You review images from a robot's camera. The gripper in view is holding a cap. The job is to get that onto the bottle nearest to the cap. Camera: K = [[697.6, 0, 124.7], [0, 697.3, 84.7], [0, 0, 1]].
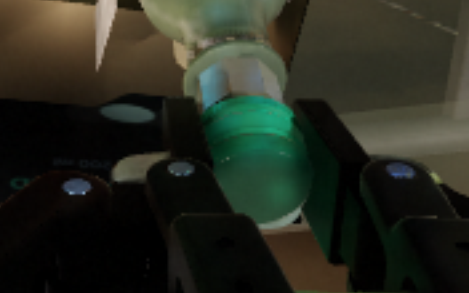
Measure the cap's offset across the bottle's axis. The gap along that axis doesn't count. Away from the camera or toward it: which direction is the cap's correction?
Away from the camera.
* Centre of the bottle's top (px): (243, 122)
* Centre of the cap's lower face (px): (244, 136)
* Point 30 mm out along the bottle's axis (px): (263, 221)
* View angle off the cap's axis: 46°
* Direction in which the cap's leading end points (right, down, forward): [-0.01, -0.65, 0.76]
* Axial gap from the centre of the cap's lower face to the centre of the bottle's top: 6.5 mm
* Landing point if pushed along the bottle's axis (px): (240, 117)
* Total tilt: 1°
